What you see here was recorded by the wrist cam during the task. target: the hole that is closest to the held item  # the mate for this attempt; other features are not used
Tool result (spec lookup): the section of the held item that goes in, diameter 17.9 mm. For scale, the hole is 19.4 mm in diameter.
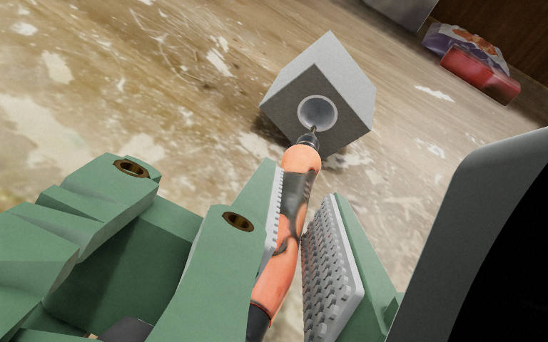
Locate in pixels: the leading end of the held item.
[314, 125]
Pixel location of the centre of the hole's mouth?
[317, 113]
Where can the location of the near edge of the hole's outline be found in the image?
[322, 98]
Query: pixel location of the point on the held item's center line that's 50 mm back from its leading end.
[293, 184]
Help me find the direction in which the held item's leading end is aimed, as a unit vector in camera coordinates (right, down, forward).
[0.25, -0.58, 0.78]
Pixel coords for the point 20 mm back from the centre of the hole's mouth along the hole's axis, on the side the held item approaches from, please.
[311, 131]
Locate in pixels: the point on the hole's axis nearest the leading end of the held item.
[310, 131]
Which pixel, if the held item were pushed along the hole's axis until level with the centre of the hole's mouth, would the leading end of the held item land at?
[320, 107]
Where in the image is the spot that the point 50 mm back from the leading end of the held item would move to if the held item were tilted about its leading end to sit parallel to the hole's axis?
[294, 182]
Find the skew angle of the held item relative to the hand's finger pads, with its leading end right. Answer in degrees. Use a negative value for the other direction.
1
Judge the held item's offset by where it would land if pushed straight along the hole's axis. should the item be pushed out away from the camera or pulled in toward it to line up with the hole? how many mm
pushed out away from the camera, 4.1 mm
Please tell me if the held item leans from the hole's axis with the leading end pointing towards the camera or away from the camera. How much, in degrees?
towards, 1°
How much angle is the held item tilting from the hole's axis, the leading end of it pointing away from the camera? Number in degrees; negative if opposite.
-1
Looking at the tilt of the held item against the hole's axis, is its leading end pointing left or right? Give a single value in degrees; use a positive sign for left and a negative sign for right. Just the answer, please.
0
